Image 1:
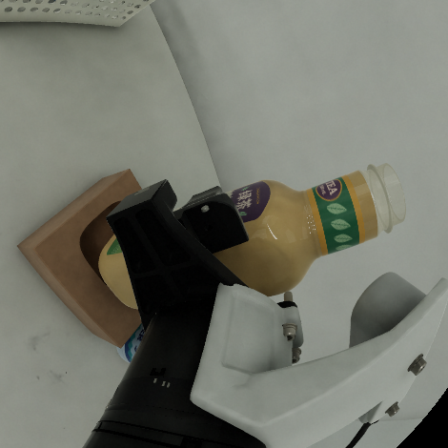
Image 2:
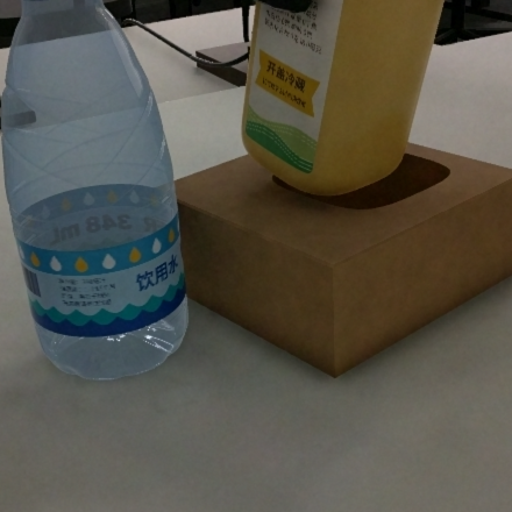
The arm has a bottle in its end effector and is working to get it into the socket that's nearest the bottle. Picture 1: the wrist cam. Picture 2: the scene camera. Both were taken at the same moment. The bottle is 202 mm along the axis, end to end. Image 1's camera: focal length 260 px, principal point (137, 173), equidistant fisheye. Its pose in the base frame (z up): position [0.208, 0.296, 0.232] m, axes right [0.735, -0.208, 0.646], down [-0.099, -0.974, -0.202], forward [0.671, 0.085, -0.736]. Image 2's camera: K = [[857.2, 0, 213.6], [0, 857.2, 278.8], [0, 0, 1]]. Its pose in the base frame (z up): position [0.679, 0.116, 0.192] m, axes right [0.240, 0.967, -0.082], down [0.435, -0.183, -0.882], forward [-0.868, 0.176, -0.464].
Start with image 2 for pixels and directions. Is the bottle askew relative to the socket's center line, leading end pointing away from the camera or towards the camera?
away

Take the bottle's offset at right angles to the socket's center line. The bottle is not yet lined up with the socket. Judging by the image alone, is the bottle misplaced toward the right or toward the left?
Toward the left

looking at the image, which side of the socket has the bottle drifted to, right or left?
left

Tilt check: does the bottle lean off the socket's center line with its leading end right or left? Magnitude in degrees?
11° left

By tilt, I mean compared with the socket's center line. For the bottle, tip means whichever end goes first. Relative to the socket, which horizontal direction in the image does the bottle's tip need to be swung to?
Right
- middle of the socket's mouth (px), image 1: (120, 245)
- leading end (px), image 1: (127, 266)
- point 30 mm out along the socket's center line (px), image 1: (143, 245)
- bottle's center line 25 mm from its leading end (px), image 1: (151, 262)
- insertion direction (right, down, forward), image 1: [-0.65, 0.20, 0.74]
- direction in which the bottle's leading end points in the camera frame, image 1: [-0.76, 0.33, 0.56]
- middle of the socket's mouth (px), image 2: (359, 174)
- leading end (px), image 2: (319, 157)
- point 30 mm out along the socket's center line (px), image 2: (359, 109)
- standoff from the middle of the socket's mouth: 9.4 mm
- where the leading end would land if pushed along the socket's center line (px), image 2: (319, 177)
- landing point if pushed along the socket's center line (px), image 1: (120, 265)
